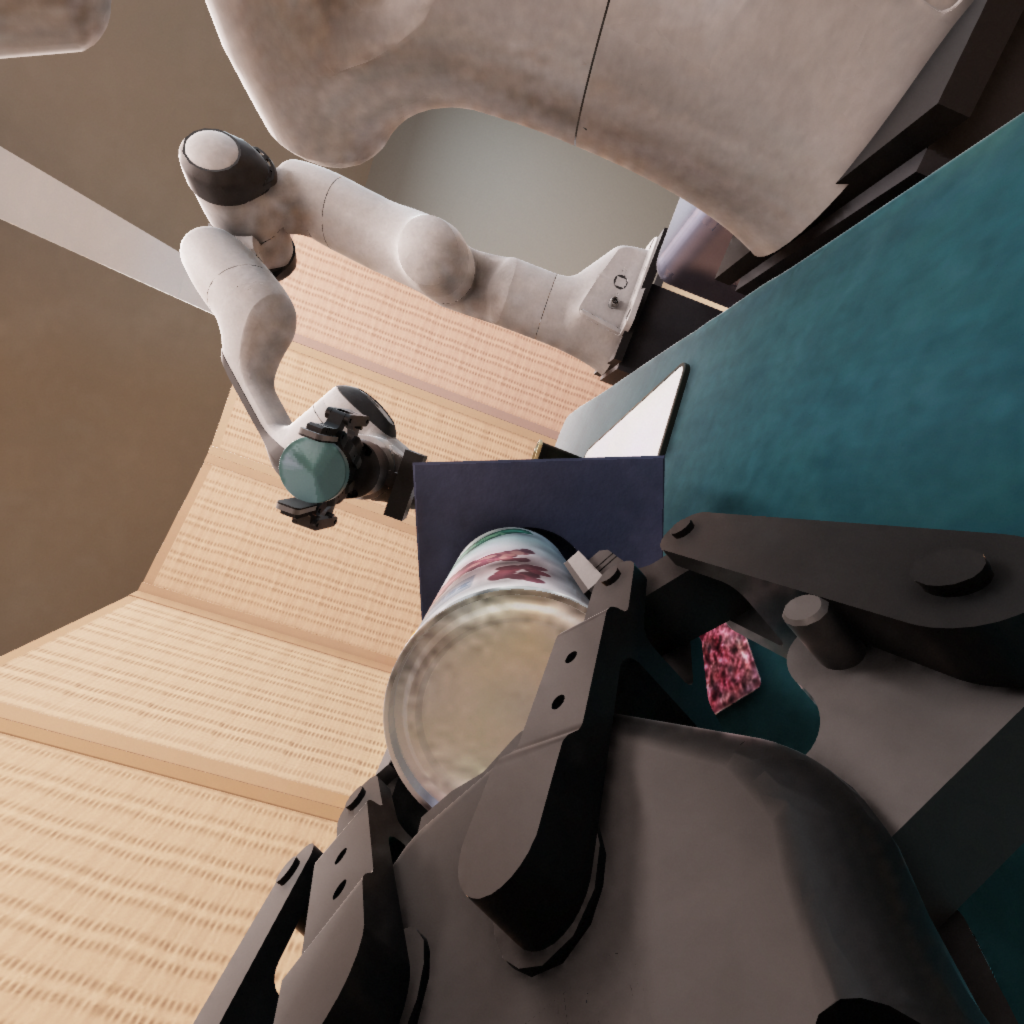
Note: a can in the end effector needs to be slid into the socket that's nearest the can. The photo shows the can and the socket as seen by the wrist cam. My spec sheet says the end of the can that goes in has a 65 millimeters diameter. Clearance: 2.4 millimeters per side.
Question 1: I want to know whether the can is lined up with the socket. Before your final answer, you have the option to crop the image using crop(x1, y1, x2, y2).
crop(330, 460, 750, 880)
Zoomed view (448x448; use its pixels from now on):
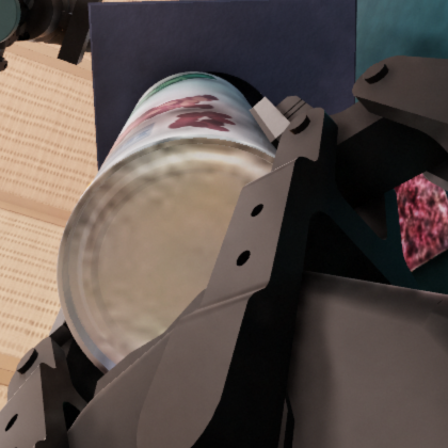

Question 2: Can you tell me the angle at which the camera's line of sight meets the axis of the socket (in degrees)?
19

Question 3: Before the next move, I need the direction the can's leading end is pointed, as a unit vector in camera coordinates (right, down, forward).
[-0.01, -0.09, 1.00]

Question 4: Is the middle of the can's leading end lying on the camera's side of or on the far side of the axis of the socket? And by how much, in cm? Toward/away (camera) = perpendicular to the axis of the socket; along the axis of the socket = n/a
0.4 cm to the camera's side

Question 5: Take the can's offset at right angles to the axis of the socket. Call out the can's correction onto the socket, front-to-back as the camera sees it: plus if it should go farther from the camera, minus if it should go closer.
+4 mm

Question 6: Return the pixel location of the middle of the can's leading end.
(193,135)

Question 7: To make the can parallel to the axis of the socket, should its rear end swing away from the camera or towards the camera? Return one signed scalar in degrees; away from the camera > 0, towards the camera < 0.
2

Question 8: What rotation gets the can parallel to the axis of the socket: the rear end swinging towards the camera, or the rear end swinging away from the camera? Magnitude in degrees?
2 deg away

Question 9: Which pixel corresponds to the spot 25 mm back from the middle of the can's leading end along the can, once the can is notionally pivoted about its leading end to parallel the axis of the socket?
(193,153)

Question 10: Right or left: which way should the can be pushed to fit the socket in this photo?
It should be pushed to the right.

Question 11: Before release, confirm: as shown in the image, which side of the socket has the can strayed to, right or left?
Left

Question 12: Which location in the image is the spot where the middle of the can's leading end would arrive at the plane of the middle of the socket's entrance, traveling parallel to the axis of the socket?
(193,134)

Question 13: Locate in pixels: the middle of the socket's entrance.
(210,139)
